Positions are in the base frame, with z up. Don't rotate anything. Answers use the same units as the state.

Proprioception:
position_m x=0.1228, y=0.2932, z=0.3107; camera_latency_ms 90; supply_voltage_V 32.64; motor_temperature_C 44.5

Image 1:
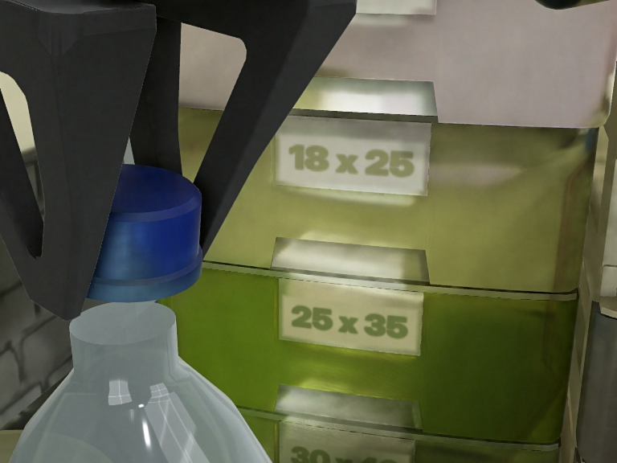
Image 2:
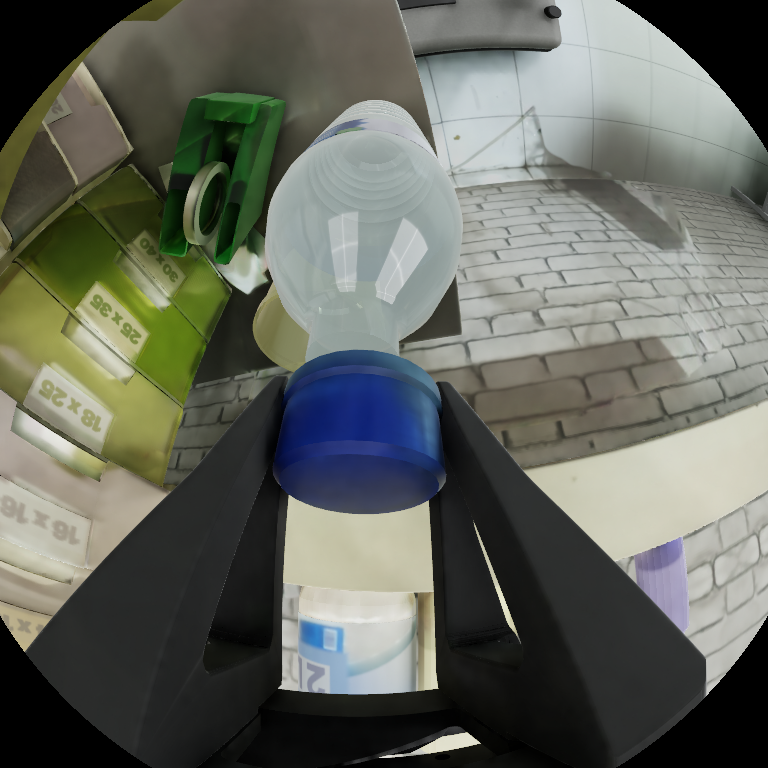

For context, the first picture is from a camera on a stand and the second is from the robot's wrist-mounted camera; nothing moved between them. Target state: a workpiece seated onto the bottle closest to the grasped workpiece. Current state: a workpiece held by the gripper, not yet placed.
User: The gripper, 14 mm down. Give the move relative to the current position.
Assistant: x=0.0000, y=0.0000, z=-0.0140
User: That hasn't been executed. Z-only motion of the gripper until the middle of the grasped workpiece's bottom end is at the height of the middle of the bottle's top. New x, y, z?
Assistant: x=0.1228, y=0.2932, z=0.2933
